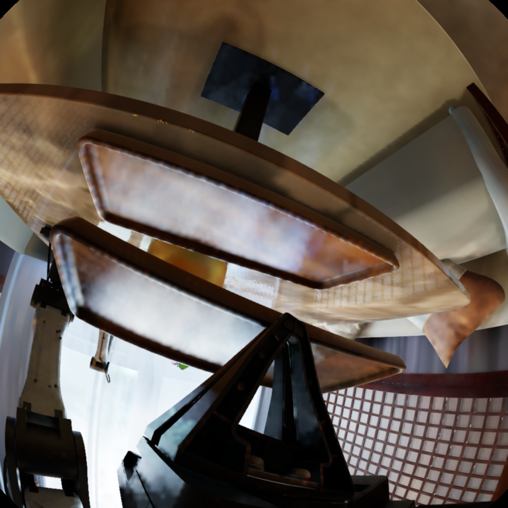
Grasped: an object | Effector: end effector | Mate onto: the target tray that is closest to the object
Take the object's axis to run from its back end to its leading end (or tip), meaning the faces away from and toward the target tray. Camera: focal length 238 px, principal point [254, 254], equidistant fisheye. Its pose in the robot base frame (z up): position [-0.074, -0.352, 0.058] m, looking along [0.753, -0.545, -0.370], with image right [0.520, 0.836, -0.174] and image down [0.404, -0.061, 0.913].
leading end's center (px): [243, 344]
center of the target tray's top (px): [242, 241]
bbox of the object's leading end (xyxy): [69, 207, 403, 384]
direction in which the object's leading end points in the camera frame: [0.11, -0.72, 0.68]
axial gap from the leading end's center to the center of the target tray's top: 73.9 mm
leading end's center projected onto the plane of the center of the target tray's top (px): [261, 246]
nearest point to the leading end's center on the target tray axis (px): [221, 339]
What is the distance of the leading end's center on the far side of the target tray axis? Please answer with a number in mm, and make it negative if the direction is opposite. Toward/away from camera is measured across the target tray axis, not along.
1.6
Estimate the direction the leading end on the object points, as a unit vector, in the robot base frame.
[0.28, -0.23, -0.93]
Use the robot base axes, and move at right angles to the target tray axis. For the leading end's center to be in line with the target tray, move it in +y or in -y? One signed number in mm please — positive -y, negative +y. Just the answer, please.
11.3
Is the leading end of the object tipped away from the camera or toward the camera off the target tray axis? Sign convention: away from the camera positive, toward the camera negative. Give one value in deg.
21
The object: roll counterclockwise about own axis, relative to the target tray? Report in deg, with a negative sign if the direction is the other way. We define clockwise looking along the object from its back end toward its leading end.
-4
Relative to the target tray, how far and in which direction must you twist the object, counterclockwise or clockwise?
Twist it 4° counterclockwise.
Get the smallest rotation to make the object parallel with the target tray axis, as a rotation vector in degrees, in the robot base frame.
[14, 16, 0]
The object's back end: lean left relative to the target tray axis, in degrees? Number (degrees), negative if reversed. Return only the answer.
-1
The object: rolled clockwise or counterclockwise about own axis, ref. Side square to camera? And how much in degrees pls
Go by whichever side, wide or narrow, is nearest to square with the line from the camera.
27 degrees clockwise
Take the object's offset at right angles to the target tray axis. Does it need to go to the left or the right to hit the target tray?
left
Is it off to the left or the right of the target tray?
right
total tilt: 21 degrees
